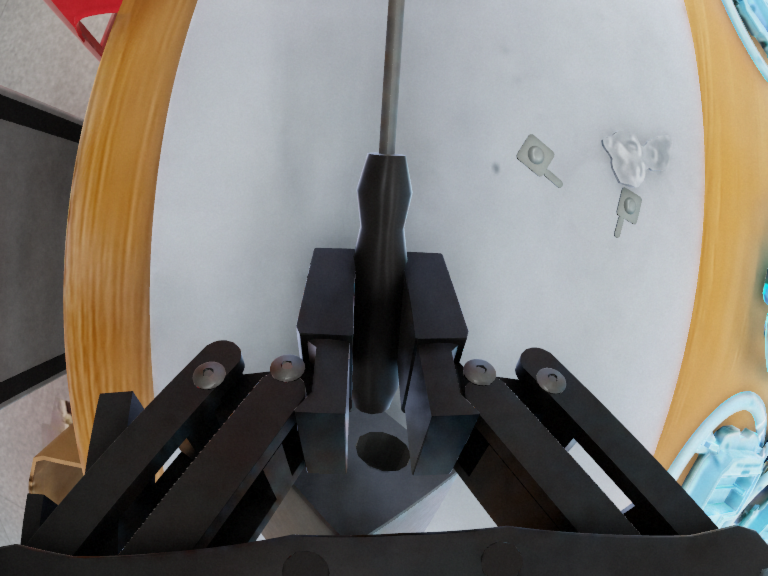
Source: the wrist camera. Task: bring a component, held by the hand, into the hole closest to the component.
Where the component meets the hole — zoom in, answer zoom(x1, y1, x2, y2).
zoom(220, 220, 490, 490)
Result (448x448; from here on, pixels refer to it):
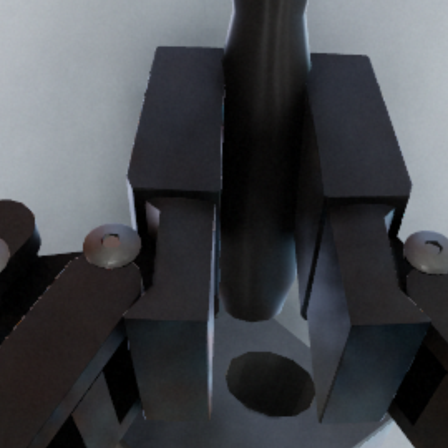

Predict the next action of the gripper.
Tilt the component's back end 10° to the right and 7° further from the camera, pivoting on its leading end. Move the component 5.6 mm to the right. Then guide it straight in.

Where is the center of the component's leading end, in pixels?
[251, 306]

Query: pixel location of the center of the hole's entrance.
[271, 382]

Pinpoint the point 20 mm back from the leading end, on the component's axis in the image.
[259, 170]

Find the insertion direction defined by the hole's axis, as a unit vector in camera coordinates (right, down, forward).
[-0.25, 0.91, 0.33]

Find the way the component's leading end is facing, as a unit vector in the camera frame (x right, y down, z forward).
[-0.06, 0.91, 0.42]

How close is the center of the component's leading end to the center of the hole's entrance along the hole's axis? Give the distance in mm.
11.0 mm

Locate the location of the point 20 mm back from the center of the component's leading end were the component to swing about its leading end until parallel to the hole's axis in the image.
[294, 168]

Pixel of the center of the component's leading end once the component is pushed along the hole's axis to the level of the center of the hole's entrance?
[232, 367]
